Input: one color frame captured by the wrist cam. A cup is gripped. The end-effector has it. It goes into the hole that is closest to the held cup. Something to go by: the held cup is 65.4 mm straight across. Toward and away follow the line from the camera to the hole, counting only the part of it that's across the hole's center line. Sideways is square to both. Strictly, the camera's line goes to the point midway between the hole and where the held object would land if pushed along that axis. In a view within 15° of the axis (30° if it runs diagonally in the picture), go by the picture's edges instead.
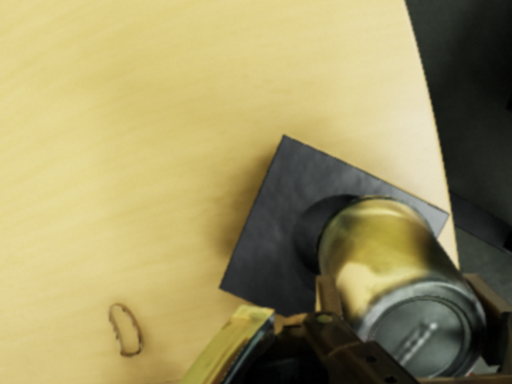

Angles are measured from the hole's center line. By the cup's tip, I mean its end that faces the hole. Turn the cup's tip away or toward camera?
away
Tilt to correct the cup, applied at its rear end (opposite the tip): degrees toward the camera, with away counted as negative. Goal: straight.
3°
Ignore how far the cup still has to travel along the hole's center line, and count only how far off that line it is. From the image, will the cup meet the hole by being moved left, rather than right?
Yes
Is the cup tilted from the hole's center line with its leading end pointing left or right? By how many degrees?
1 degree left
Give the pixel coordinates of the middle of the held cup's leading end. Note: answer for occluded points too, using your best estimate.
[377, 255]
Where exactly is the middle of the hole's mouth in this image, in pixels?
[346, 250]
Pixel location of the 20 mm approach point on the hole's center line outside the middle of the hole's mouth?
[348, 259]
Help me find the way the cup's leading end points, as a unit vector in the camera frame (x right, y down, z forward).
[0.02, -0.35, 0.94]
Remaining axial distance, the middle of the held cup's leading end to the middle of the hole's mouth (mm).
Hard to tell at this size: probably 14 to 39 mm. A closer look would help.
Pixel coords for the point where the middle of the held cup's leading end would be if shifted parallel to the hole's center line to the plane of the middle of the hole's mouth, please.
[371, 244]
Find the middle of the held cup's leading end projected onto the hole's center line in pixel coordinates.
[348, 261]
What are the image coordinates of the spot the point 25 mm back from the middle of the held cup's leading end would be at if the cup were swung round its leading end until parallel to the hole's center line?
[384, 269]
